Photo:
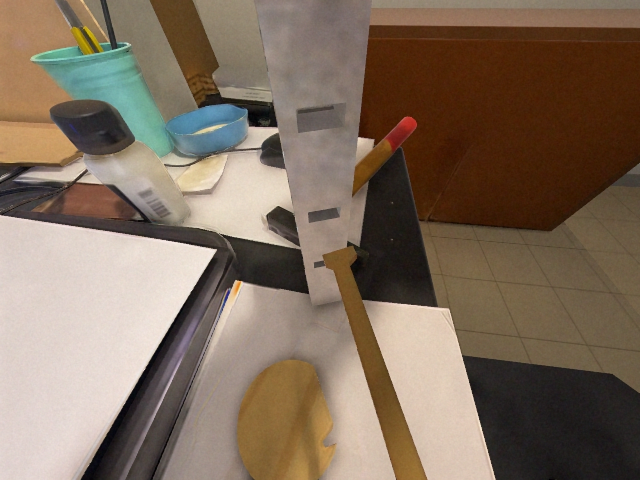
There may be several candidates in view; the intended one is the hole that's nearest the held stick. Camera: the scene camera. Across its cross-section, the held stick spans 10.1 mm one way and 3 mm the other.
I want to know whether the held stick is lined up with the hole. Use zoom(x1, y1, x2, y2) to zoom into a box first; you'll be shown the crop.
zoom(200, 140, 430, 370)
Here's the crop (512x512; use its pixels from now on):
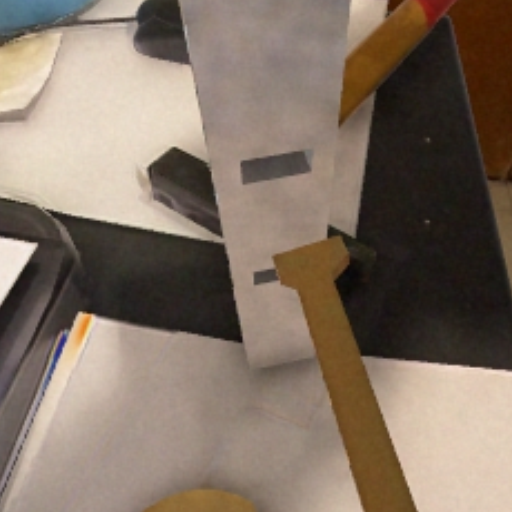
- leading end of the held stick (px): (306, 250)
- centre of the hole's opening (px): (277, 166)
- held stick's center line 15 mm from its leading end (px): (340, 349)
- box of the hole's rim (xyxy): [239, 148, 313, 184]
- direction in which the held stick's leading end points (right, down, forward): [-0.22, -0.77, 0.60]
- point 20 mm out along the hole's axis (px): (306, 259)

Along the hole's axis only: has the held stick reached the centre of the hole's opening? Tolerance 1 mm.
no
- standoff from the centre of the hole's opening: 0.0213 m
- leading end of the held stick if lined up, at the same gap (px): (308, 267)
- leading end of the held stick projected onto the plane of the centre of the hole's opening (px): (274, 148)

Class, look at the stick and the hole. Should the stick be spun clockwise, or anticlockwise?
clockwise

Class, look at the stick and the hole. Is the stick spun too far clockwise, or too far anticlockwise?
anticlockwise

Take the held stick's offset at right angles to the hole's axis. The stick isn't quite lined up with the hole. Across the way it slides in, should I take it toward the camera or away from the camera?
away

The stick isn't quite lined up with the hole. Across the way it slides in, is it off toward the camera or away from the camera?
toward
